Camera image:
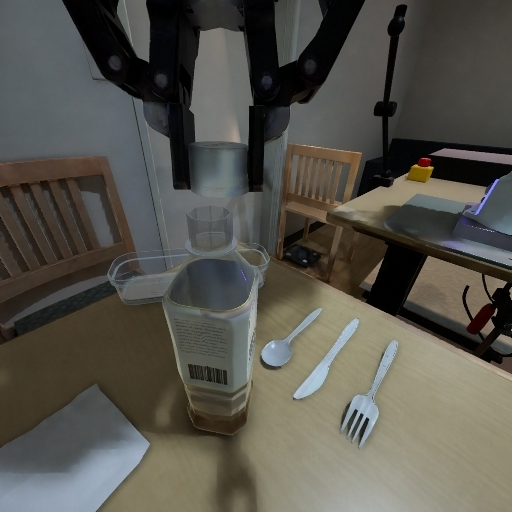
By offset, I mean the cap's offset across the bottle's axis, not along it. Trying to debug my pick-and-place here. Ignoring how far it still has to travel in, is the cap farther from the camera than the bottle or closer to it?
Closer
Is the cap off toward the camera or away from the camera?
toward the camera
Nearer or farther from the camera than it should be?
nearer
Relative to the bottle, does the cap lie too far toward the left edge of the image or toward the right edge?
It lies too far toward the right edge.
